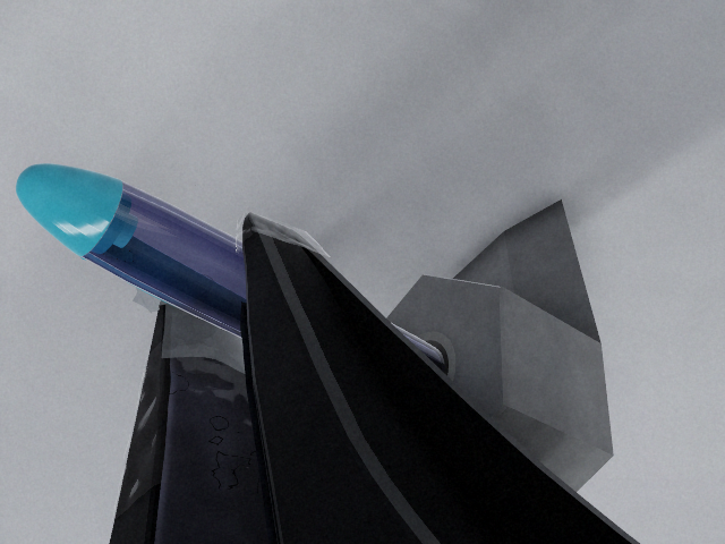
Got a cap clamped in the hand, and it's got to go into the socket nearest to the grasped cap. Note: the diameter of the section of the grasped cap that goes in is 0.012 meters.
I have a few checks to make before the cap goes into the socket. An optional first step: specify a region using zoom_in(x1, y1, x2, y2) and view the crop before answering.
zoom_in(340, 330, 500, 490)
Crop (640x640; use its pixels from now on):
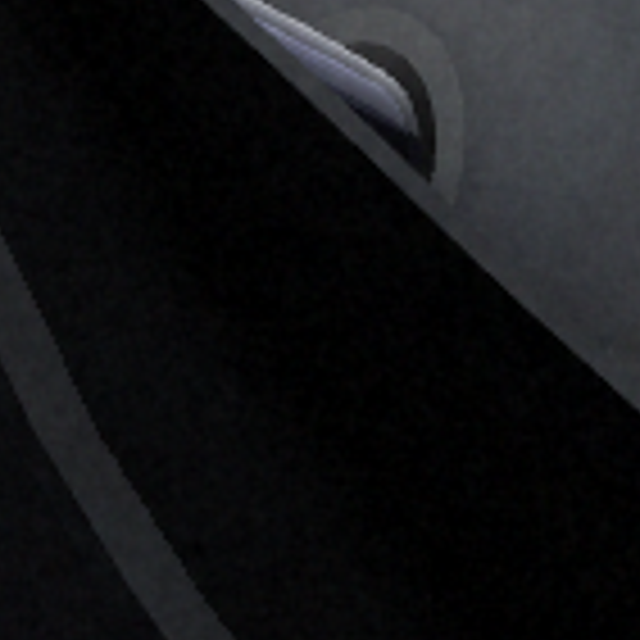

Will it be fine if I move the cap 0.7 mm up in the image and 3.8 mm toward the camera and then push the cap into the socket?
No. That move goes the wrong way. Tilt the cap's rear end 2° down in the image, pivoting on its leading end. Move the cap 0.7 mm up in the image and 3.8 mm away from the camera. Then slide it straight in.

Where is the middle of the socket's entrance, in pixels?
(323, 188)

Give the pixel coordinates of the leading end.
(311, 201)

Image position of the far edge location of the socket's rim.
(237, 149)

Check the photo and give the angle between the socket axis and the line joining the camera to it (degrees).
51°

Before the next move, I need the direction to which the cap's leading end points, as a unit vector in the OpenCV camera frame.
[0.73, 0.43, 0.54]

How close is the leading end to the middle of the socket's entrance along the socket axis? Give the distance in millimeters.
3.3 mm

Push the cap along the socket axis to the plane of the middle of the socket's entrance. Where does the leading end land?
(370, 228)
